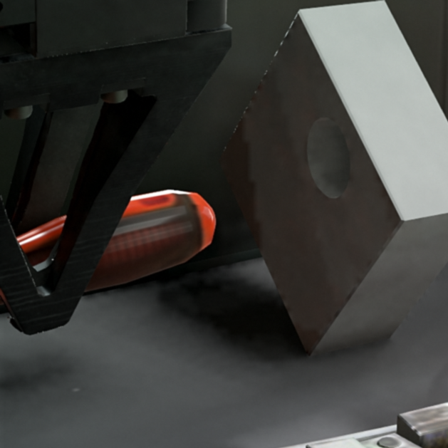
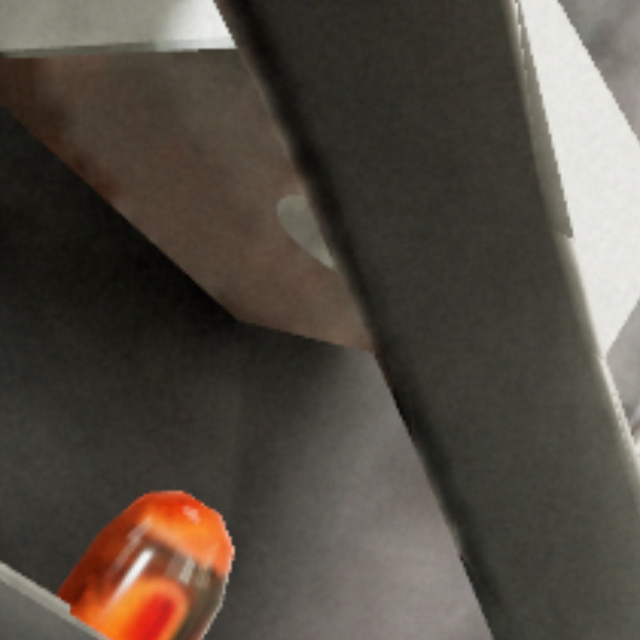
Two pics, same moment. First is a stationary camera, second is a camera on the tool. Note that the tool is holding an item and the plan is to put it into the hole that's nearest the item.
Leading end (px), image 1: (210, 216)
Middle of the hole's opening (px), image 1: (328, 158)
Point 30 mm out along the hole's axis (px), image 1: (221, 175)
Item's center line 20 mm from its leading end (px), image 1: (134, 236)
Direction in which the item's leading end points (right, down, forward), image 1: [0.85, -0.25, 0.46]
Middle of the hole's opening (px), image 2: (352, 248)
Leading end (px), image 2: (201, 503)
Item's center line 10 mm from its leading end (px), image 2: (158, 571)
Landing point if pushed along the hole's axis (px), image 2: (338, 272)
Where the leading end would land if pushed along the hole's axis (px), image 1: (328, 196)

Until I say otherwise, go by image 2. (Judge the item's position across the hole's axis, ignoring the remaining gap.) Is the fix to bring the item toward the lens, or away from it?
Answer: Toward the lens, 10 mm.

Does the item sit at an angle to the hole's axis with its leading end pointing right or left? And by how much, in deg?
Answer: 1° right

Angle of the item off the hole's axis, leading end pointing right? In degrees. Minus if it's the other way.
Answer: +1

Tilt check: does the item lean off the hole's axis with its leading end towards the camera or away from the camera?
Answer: Towards

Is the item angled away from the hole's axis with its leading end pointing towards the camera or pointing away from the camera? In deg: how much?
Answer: 6° towards

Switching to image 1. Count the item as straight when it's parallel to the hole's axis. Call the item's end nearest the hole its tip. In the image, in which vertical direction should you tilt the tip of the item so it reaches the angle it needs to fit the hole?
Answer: Down

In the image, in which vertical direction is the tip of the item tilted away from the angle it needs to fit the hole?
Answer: Up
